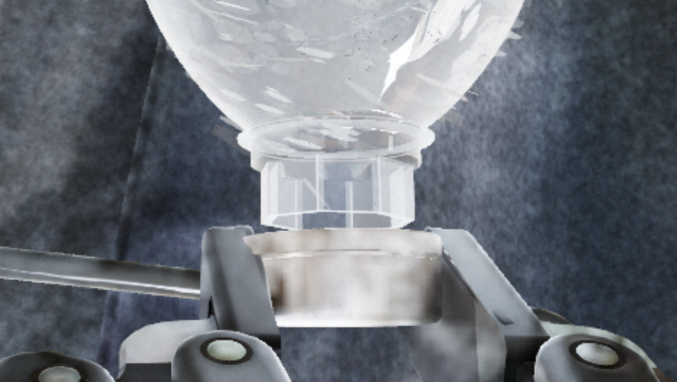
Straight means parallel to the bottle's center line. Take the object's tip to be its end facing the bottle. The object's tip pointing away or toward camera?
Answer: toward
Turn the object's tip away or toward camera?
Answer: away
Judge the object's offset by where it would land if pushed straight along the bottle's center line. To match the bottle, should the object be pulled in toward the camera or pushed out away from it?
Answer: Pushed out
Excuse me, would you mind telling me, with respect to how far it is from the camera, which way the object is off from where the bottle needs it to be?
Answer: Too near the camera
